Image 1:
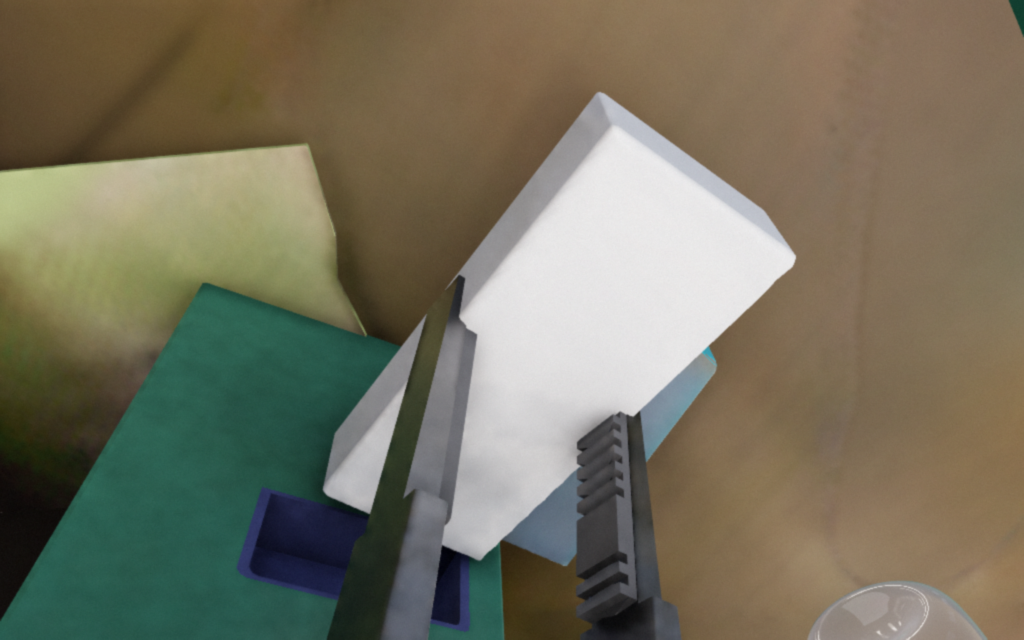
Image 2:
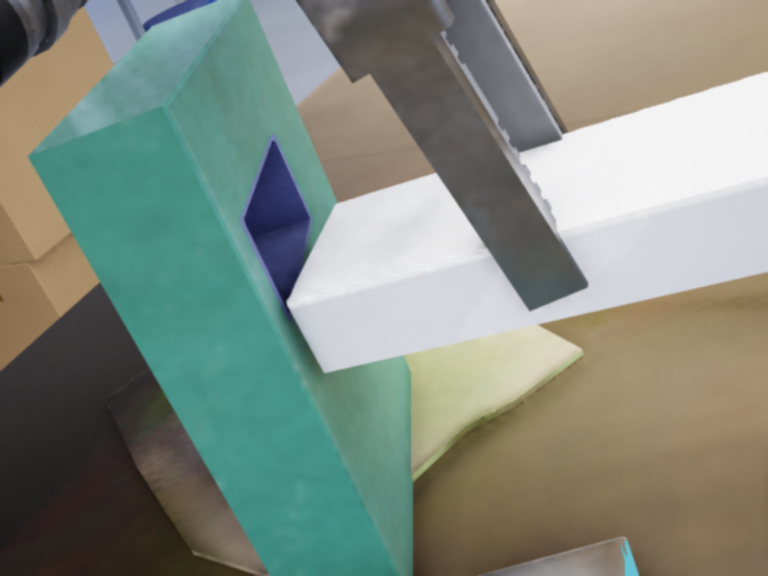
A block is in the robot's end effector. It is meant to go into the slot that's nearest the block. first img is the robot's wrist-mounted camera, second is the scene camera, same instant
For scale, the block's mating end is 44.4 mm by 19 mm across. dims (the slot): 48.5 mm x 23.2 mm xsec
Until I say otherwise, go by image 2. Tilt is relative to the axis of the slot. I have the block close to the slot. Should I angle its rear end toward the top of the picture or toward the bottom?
Top

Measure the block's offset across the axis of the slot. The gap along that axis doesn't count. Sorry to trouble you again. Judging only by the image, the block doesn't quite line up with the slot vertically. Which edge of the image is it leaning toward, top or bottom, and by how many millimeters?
Bottom, 17.0 mm

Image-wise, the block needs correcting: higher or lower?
Higher

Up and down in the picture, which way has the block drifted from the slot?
Down

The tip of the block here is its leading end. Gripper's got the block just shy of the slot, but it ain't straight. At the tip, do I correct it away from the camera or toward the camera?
Toward

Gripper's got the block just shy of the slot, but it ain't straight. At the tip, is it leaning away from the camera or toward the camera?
Away

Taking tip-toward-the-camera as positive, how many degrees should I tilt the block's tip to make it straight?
10.2 degrees
